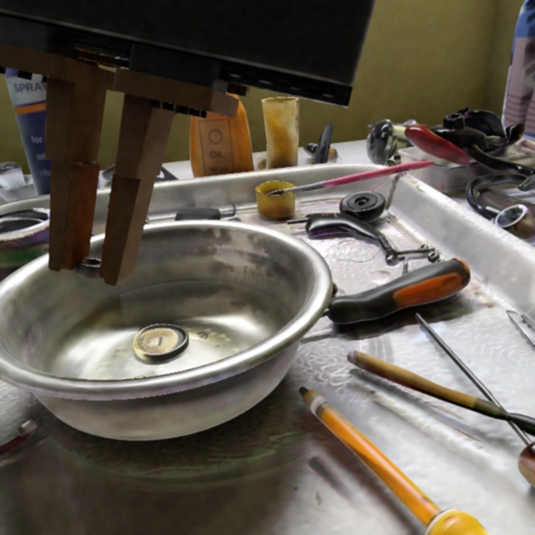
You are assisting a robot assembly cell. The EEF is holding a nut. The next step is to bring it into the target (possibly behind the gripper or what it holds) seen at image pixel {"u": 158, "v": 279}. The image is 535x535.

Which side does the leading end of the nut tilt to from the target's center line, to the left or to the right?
Left
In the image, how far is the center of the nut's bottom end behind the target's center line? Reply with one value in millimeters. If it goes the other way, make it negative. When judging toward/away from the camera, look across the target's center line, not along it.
-29.3
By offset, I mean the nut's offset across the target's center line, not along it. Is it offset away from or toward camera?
Toward
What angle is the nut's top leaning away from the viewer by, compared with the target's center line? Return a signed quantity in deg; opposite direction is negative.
4
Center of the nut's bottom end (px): x=91, y=273
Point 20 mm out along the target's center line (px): x=150, y=234
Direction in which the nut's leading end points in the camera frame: [-0.20, 0.94, 0.28]
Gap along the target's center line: 21.2 mm
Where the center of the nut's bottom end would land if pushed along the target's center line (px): x=103, y=327
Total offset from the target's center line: 37.5 mm
